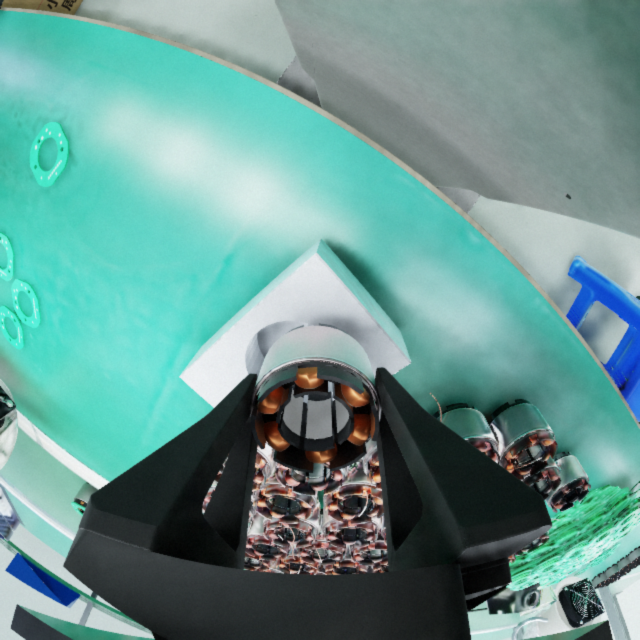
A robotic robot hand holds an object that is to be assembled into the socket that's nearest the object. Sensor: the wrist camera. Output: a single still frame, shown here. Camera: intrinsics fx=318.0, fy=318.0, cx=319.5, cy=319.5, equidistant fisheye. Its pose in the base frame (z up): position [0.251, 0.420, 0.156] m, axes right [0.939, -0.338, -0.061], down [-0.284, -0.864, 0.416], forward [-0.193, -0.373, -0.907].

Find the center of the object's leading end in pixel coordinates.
[317, 368]
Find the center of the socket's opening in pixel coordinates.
[293, 366]
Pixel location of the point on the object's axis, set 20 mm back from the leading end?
[316, 393]
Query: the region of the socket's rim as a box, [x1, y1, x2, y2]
[245, 320, 343, 404]
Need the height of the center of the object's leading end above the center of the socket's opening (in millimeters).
9.5
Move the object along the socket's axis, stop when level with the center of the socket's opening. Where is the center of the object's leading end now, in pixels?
[318, 356]
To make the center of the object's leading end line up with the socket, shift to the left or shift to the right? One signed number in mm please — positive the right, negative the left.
-10.3
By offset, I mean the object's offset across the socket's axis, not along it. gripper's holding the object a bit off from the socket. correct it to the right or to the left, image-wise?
to the left
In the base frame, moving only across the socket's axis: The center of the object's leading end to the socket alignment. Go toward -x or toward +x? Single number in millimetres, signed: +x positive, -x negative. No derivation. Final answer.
-12.8
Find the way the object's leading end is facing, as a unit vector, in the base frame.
[-0.08, -0.06, -1.00]
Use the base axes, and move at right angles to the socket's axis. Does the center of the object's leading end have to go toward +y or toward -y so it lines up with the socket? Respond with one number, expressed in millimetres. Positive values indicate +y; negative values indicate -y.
-1.5
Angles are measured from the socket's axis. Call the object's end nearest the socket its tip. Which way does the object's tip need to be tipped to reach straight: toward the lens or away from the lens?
Toward the lens, by 5.2°.
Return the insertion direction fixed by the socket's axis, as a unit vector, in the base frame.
[0.00, 0.00, -1.00]
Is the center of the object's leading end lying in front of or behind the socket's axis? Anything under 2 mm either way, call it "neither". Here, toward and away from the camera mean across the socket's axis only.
In front
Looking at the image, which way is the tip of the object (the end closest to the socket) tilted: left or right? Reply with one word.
left
